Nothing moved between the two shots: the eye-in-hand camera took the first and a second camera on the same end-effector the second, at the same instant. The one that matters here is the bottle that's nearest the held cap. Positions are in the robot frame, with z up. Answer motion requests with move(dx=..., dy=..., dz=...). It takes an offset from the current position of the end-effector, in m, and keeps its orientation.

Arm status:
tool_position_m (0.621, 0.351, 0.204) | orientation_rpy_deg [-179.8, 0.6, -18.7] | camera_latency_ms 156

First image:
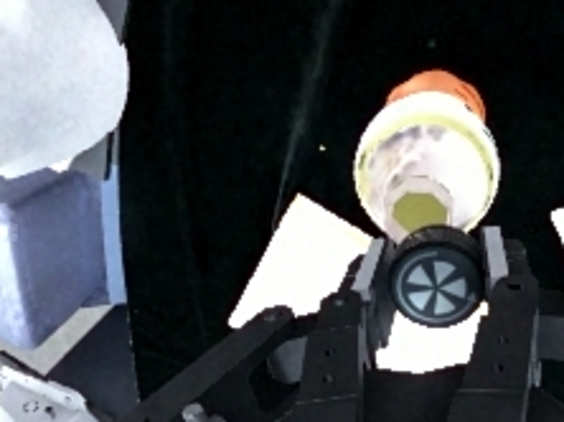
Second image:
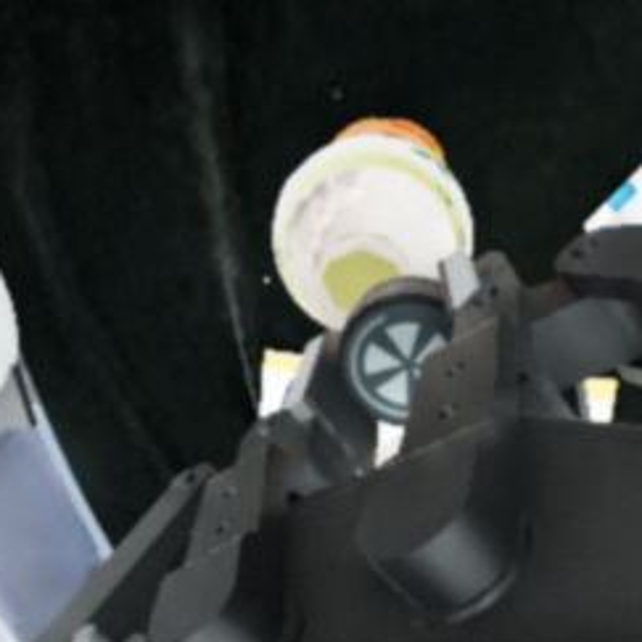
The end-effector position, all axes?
(0.621, 0.351, 0.204)
